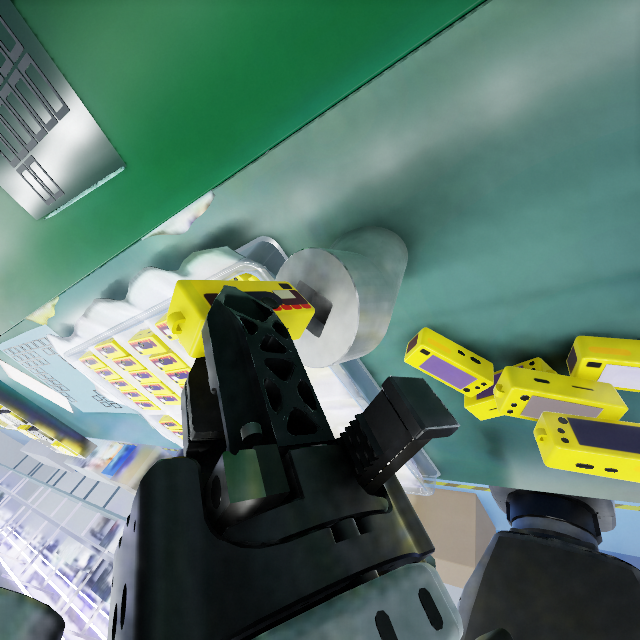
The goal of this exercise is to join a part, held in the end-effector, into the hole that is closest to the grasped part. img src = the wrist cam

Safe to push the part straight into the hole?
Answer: Not yet. Roll the part 9 degrees anticlockwise, as seen from its back end. Move the part 0.0065 m nearer to the camera. Then push it straight in.
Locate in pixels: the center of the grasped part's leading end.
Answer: [294, 309]
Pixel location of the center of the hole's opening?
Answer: [309, 308]
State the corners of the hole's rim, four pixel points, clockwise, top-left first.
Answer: [299, 279], [333, 303], [319, 339], [287, 313]
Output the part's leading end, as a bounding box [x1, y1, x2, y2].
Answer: [274, 280, 317, 339]
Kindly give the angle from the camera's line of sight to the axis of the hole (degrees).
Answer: 44
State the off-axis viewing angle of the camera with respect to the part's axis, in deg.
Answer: 45
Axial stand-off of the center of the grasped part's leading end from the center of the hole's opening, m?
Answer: 0.0041 m
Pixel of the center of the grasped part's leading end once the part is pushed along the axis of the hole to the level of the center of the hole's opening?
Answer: [300, 309]
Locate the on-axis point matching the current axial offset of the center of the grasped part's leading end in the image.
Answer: [303, 309]
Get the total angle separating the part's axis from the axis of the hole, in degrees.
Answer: 1
